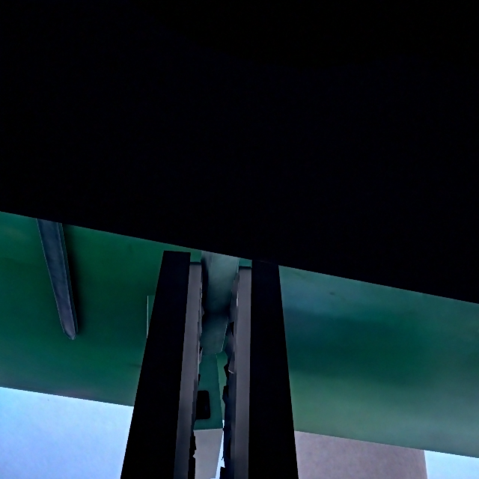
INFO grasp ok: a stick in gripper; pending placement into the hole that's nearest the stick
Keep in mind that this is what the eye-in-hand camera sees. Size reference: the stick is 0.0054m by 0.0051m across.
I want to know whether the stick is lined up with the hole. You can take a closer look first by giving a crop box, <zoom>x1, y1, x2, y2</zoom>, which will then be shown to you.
<zoom>70, 200, 340, 470</zoom>
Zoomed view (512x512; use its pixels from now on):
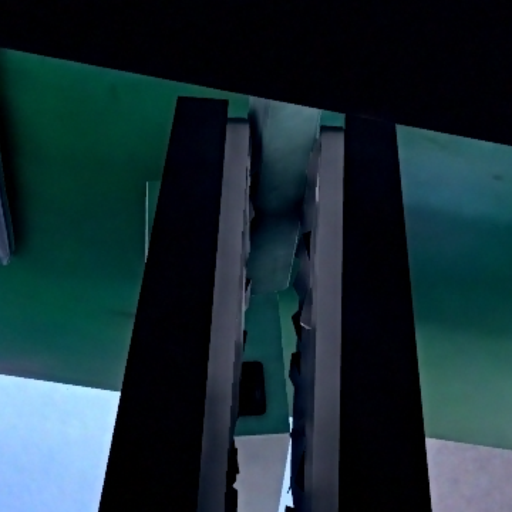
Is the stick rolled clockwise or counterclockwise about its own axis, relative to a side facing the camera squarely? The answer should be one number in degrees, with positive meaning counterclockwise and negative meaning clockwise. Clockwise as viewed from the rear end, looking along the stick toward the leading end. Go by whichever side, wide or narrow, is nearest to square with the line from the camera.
20
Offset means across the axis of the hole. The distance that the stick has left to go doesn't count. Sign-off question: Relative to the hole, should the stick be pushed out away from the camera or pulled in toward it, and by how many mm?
Out away from the camera, 0.6 mm
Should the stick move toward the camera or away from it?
away
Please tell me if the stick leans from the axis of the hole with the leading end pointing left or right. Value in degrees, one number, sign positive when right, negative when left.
-1
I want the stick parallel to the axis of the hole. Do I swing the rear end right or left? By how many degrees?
1° left
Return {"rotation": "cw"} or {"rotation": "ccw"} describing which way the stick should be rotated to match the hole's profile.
{"rotation": "cw"}
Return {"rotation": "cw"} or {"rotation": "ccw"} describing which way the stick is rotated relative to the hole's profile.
{"rotation": "ccw"}
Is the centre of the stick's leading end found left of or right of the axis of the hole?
right
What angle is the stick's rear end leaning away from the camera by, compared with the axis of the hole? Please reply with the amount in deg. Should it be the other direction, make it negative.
-4
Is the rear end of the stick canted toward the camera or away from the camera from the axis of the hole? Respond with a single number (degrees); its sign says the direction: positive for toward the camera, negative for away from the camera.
4
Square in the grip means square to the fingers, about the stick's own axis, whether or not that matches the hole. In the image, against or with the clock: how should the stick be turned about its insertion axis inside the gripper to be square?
with the clock
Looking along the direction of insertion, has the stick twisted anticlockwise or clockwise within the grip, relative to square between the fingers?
anticlockwise
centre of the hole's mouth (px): (237, 388)
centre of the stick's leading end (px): (260, 272)
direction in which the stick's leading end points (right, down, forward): [-0.12, 0.64, 0.76]
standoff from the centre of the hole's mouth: 27.7 mm
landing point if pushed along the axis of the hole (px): (248, 394)
